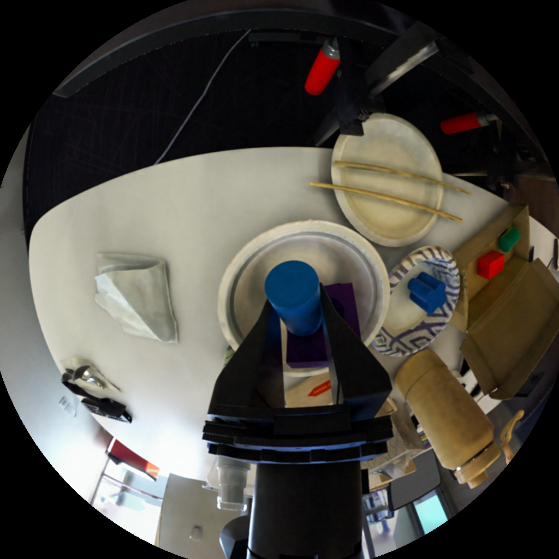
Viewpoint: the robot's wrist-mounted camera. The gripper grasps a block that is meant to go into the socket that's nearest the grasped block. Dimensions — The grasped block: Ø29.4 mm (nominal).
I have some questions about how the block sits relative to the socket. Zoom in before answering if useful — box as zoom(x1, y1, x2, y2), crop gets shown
zoom(240, 230, 390, 380)
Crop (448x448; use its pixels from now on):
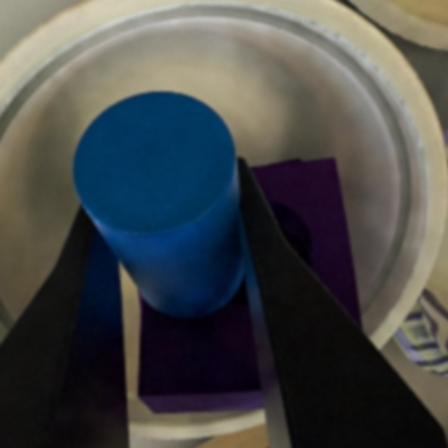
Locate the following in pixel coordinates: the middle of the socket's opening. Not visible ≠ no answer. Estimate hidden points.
x=253, y=249
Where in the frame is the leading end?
x=189, y=264
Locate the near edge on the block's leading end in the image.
x=200, y=317
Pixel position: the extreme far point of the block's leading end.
x=178, y=215
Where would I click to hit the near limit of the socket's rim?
x=267, y=302
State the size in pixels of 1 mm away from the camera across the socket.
3.3
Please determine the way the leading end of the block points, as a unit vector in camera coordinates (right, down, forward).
[0.21, 0.49, 0.84]
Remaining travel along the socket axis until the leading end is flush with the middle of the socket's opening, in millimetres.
3 mm
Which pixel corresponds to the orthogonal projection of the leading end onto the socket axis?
x=252, y=243
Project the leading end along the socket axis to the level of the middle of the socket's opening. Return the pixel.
x=190, y=270
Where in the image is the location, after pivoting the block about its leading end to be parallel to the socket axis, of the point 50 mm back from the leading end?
x=149, y=154
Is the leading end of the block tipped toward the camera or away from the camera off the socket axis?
Away
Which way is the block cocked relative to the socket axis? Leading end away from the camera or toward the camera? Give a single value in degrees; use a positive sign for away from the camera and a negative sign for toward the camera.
+7.4
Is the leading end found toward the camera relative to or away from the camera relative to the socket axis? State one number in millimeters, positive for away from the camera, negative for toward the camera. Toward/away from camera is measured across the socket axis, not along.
-2
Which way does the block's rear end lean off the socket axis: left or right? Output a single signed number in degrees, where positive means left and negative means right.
-1.0
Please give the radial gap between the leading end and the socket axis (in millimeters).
18 mm
